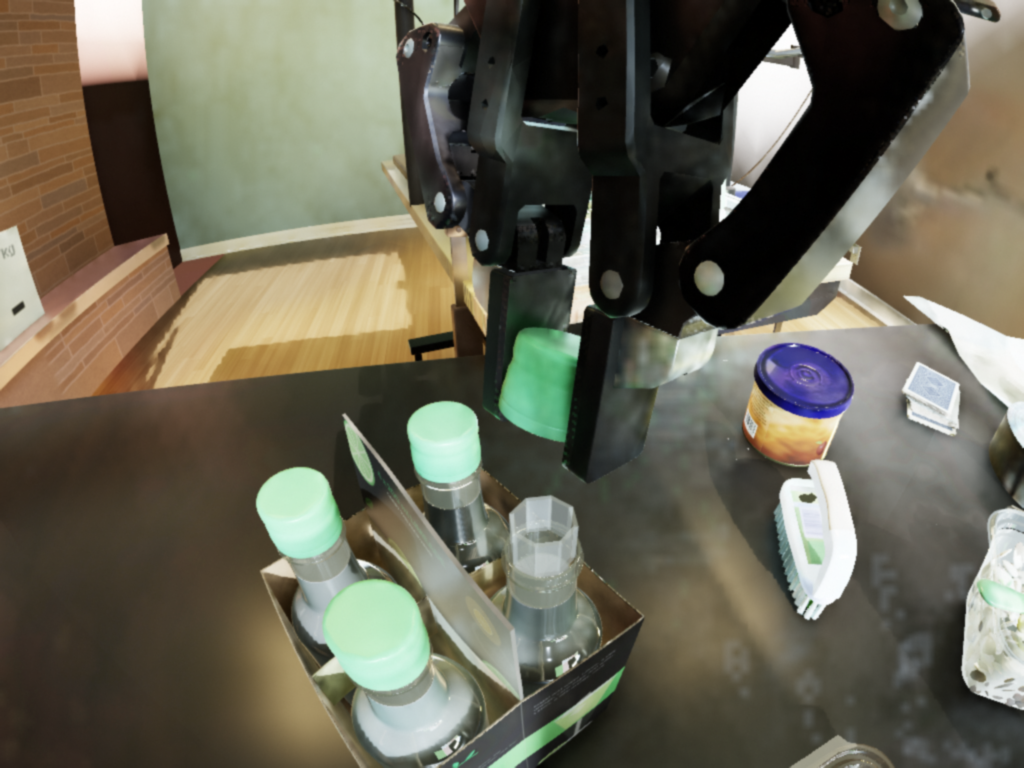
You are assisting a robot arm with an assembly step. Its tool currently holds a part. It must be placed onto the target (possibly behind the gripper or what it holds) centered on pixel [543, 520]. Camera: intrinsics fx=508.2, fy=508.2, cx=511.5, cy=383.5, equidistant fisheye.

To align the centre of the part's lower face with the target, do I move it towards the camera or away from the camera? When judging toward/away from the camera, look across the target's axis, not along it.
away

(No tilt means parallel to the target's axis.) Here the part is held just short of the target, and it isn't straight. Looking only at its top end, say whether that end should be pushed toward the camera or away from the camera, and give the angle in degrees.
Toward the camera, 16°

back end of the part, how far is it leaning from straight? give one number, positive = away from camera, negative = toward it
+16°

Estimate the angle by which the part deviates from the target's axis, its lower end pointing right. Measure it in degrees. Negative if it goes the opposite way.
-15

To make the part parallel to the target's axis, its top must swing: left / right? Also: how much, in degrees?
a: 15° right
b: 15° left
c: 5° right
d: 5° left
b

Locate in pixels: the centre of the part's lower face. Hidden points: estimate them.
(549, 417)

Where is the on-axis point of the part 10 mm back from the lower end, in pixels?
(561, 379)

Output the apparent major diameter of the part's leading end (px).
107

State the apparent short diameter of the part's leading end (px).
39

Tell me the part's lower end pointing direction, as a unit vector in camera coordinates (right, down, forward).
[-0.25, 0.91, 0.32]

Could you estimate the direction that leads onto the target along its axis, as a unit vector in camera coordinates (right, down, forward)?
[0.03, 0.83, 0.56]

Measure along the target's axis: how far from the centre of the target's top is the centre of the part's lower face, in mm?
38.4 mm

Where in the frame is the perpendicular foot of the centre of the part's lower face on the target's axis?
(545, 414)

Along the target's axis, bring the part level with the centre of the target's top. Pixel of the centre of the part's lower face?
(546, 523)
